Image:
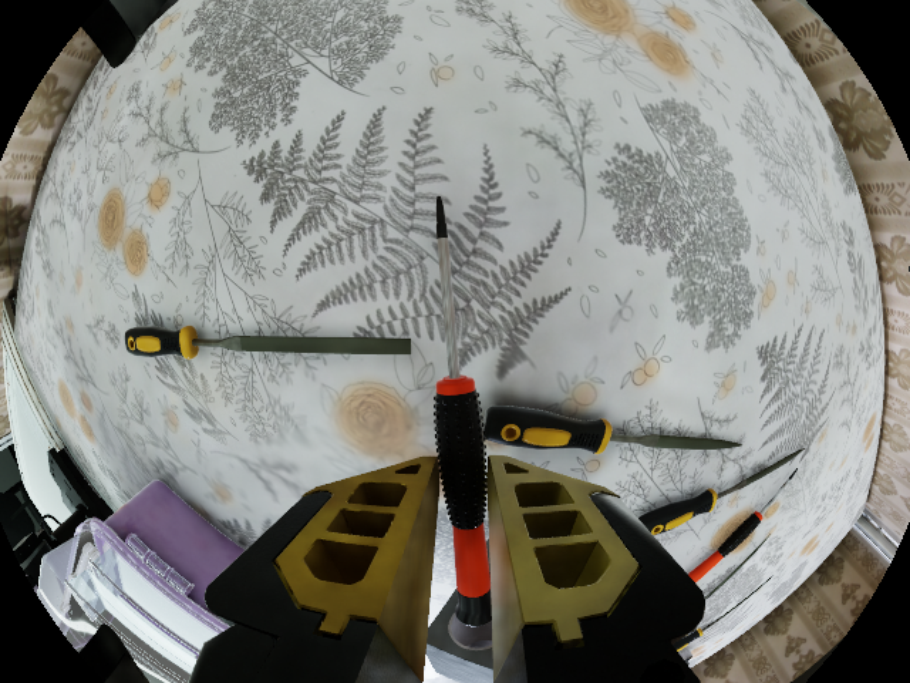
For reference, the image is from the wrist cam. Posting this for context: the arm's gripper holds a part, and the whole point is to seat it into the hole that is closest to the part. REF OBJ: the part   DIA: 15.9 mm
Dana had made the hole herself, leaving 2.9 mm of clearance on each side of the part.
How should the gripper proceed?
Tilt the part's back end 2° left and 9° closer to the camera, pivoting on its leading end. Then push it straight in.
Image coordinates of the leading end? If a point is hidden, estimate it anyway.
[476, 613]
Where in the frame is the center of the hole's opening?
[478, 625]
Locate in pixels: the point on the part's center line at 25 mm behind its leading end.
[472, 571]
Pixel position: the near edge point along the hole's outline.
[482, 647]
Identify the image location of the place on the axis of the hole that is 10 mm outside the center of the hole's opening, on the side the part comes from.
[476, 614]
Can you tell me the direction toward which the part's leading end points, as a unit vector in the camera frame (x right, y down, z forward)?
[0.09, 0.99, 0.09]
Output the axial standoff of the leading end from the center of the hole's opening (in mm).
8.0
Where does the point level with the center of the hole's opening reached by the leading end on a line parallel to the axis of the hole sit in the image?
[477, 621]
